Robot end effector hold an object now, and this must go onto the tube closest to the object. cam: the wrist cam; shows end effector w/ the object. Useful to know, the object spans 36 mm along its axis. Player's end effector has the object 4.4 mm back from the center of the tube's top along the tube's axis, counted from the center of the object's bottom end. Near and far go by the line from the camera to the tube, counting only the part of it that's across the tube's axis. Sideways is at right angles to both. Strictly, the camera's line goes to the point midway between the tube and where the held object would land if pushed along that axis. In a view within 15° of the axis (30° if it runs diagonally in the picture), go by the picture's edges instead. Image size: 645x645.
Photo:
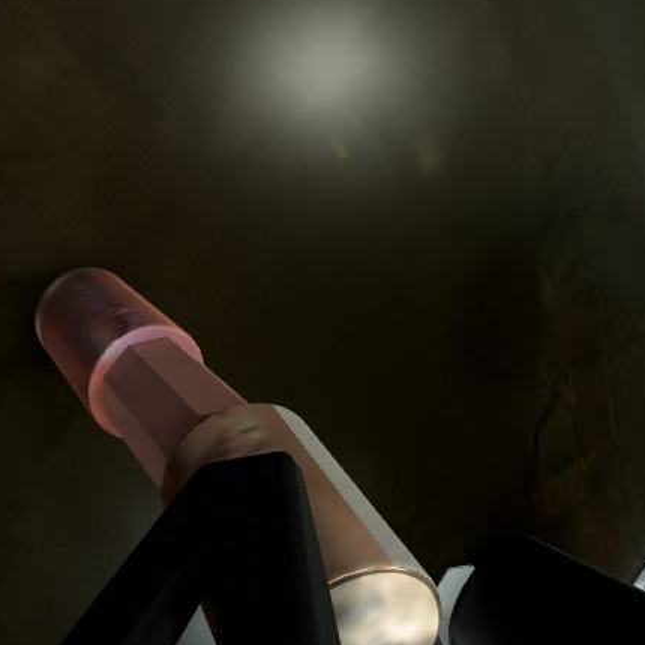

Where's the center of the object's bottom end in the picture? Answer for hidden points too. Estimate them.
(239, 473)
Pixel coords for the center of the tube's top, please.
(223, 462)
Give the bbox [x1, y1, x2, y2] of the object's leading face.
[159, 401, 313, 541]
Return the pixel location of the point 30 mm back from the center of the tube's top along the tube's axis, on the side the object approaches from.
(332, 578)
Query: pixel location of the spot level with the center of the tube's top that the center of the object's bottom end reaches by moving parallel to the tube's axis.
(227, 459)
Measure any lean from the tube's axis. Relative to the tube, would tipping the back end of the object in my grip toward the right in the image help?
Yes
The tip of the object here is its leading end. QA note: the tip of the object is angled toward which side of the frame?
Right
